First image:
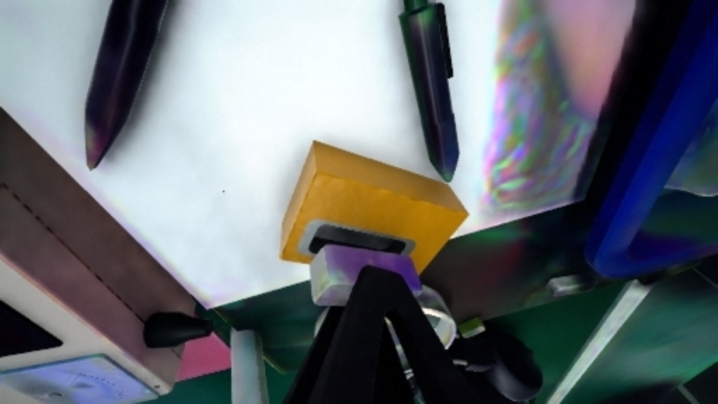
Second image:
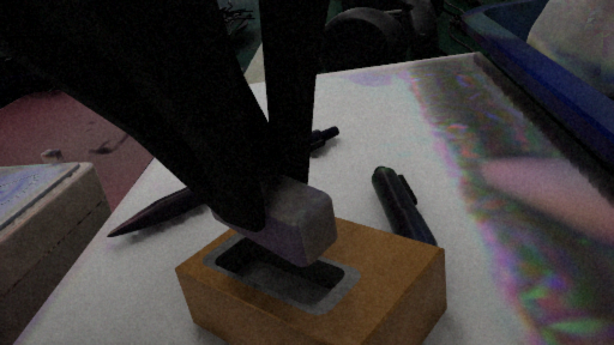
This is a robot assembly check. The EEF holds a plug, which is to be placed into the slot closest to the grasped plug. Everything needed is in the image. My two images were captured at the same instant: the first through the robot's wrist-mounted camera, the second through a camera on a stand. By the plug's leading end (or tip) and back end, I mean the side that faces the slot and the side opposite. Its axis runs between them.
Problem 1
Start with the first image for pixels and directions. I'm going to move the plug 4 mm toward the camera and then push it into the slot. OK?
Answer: Not yet. That move goes the wrong way. Swing the plug's back end 9 degrees toward the camera, pivoting on its leading end. Turn it 4 degrees counterclockwise, as seen from its back end. Shift the plug 4 mm away from the camera. Then slide it straight in.
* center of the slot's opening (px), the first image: (358,247)
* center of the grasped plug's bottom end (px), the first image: (362,258)
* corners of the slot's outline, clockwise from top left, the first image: (320,223), (409,242), (391,267), (306,252)
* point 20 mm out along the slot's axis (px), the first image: (368,289)
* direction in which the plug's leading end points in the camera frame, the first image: [-0.20, -0.73, 0.66]
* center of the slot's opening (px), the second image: (276,266)
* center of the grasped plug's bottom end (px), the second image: (273,229)
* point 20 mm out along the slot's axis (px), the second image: (262,206)
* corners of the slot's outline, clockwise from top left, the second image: (210,262), (248,234), (349,271), (312,308)
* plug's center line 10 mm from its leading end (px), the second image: (266,202)
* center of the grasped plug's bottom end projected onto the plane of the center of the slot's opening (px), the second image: (279,256)
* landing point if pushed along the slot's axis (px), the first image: (358,239)
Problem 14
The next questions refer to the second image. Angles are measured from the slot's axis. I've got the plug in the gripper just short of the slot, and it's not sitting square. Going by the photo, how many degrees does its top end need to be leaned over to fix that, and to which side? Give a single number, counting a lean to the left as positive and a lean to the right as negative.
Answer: -2°
